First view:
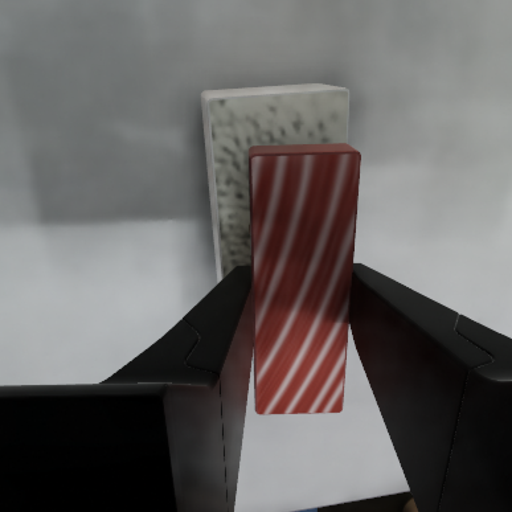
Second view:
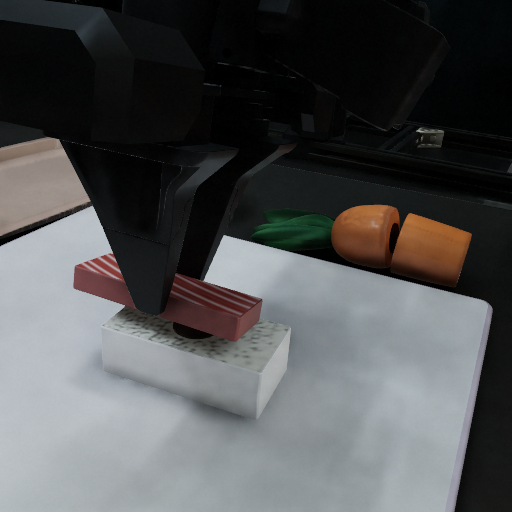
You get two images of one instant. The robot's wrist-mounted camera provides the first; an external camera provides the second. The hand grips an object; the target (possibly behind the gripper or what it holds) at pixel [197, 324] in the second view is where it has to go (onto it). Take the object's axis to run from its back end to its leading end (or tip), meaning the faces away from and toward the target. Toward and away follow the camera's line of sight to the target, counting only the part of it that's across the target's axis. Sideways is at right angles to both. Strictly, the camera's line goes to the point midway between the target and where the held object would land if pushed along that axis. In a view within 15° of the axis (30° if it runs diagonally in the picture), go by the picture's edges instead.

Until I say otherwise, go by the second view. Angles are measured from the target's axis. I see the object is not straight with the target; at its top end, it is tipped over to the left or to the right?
It is tipped to the right.
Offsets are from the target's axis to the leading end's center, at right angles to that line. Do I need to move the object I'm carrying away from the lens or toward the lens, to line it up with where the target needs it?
I need to move it toward the lens.
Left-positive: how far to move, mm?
-13.4 mm
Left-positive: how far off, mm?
13.4 mm
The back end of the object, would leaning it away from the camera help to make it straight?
No
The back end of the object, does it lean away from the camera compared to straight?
Yes
